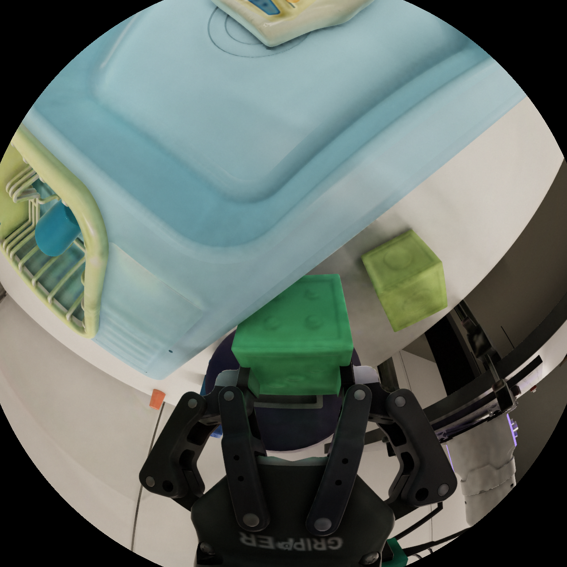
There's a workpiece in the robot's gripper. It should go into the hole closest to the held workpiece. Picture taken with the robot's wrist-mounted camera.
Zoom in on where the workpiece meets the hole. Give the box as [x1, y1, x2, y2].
[210, 290, 410, 490]
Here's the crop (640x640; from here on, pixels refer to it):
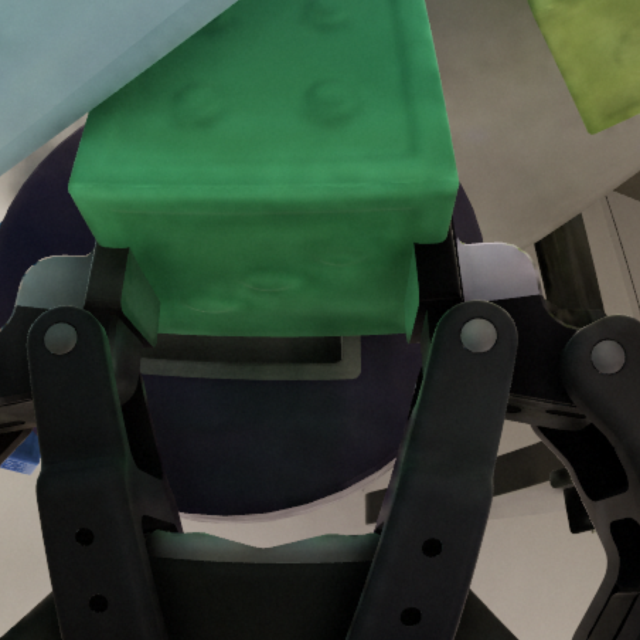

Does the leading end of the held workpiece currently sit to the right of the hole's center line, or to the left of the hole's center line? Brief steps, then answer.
Leading end at [289, 225], hole at [227, 258]
Gap along the axis ≈ 22.9 mm
Pushed straight in, it lands at [292, 271]
Its miss has a component of 62.0 px right
Scale that way ≈ 4.04 px/mm
Offset = 62.0 / 4.04 = 15.3 mm
Final answer: Right

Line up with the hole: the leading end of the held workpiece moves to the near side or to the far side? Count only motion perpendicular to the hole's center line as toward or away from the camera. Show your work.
Leading end at [289, 225], hole at [227, 258]
Gap along the axis ≈ 22.9 mm
Pushed straight in, it lands at [292, 271]
Its miss has a component of 23.0 px to the near side
Scale that way ≈ 3.49 px/mm
Offset = 23.0 / 3.49 = 6.6 mm
Final answer: Far side

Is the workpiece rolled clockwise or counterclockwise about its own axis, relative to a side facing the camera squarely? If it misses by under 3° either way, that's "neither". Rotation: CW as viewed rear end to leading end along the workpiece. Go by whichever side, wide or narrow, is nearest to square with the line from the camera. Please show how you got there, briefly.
Across its leading end, its midline runs from [167, 224] to [413, 221]
Square to the camera, that would run from [166, 235] to [411, 210]
So it's rolled about 6° clockwise
Final answer: Clockwise

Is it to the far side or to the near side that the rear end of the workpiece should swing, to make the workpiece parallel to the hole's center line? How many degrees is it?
Near side, 1°
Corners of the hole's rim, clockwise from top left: [135, 167], [338, 166], [343, 363], [100, 354]
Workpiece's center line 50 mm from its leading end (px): [272, 67]
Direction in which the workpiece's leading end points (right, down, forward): [0.11, 0.78, 0.61]
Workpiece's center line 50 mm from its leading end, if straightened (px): [276, 70]
